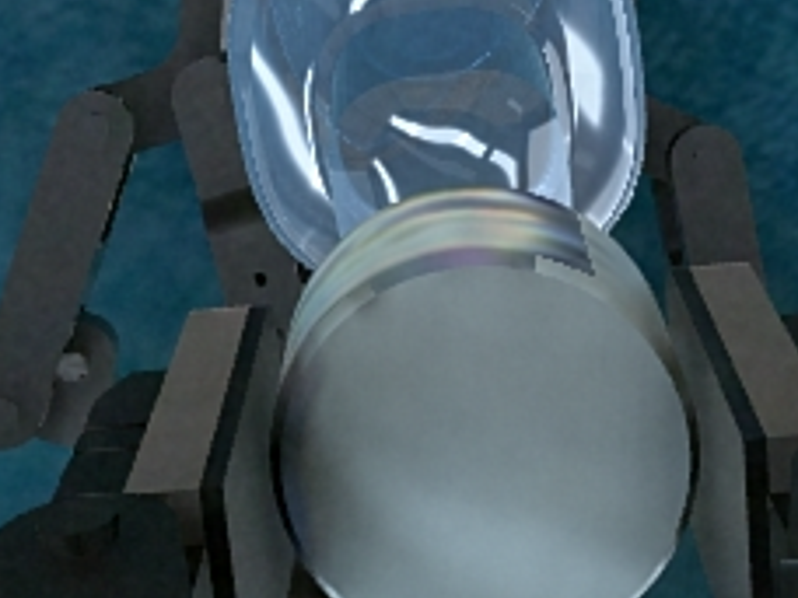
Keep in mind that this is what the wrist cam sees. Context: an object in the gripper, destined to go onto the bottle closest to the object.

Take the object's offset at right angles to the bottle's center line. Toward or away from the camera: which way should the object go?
Toward the camera
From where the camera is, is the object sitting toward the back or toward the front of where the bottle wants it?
back
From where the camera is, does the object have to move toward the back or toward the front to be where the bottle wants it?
front
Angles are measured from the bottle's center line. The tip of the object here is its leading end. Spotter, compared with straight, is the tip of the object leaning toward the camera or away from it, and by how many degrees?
Away from the camera, 7°
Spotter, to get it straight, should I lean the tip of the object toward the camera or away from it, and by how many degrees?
Toward the camera, 7°
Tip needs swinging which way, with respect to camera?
Toward the camera.
